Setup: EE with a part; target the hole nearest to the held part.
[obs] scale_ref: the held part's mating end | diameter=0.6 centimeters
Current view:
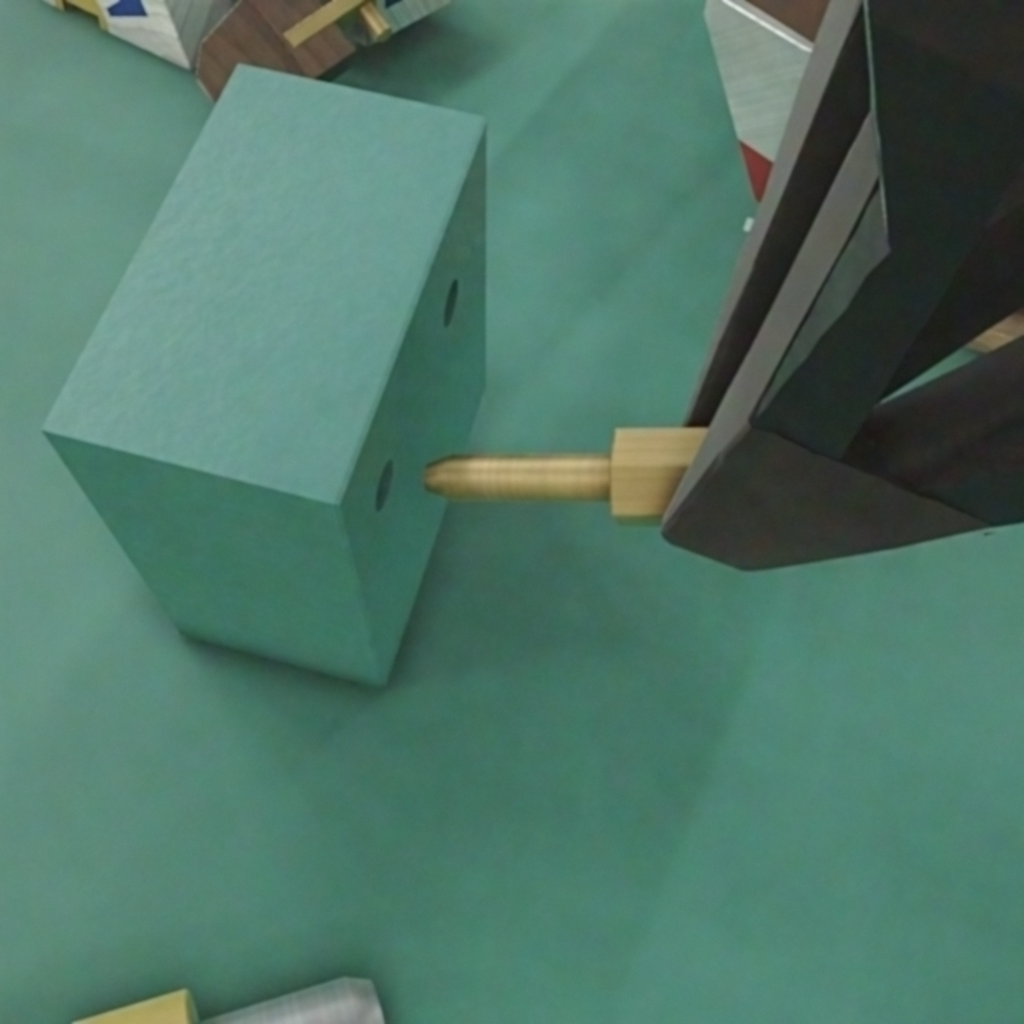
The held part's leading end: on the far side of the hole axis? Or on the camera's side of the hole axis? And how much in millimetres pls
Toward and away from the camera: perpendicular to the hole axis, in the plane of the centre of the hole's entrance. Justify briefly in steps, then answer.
Leading end at (427, 477), hole at (384, 485)
Gap along the axis ≈ 4.9 mm
Pushed straight in, it lands at (391, 468)
Its miss has a component of 2.7 px away from the camera
Scale that way ≈ 1.65 px/mm
Offset = 2.7 / 1.65 = 1.6 mm
So: 1.6 mm to the far side
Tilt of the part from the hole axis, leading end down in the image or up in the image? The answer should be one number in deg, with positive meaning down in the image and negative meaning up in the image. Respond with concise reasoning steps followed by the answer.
Leading end at (427, 477)
30 mm back along its center line: (660, 478)
If it were straight, that would be at (655, 534)
The difference has a component of 54.7 px up in the image
At about 8.05 px/mm, that's 54.7 / 8.05 = 6.8 mm
Its back end leans asin(6.8 / 30) = 13° that way, so its leading end points down in the image
So: 13
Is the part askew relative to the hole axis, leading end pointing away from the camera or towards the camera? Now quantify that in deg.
9° away
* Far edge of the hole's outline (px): (390, 486)
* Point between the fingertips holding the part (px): (737, 511)
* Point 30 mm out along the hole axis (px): (613, 543)
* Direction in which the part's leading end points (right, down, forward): [-0.97, -0.01, 0.24]
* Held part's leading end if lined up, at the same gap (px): (420, 494)
